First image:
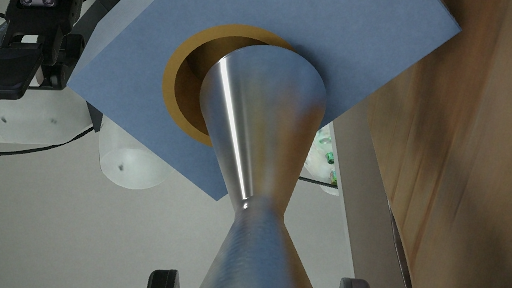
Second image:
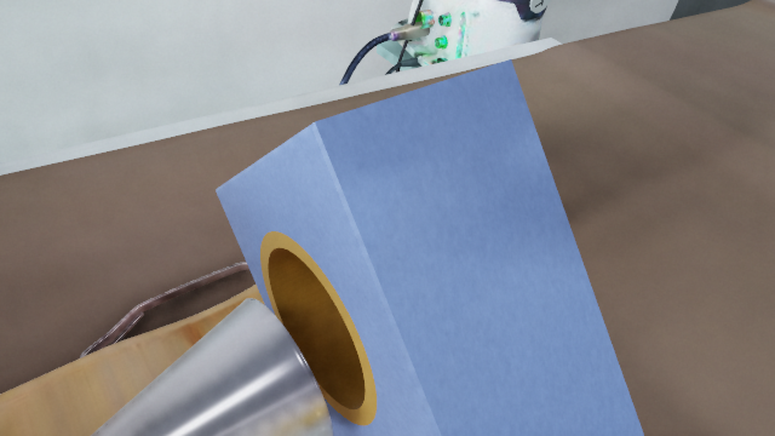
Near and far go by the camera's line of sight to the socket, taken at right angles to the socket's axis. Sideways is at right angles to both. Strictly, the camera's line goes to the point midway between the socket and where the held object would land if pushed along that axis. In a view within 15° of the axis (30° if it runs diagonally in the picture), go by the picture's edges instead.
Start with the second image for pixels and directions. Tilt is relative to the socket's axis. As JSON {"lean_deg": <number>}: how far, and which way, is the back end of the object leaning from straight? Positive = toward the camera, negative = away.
{"lean_deg": 2}
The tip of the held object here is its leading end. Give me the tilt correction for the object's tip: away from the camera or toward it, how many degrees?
Toward the camera, 2°
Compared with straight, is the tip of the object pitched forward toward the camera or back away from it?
The tip is pitched back away from the camera.
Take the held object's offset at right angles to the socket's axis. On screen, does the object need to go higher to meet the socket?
Yes
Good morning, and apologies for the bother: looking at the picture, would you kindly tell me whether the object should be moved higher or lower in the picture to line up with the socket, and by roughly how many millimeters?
Higher, by 7 mm
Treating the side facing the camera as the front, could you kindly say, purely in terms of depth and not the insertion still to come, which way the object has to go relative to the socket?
Toward the front
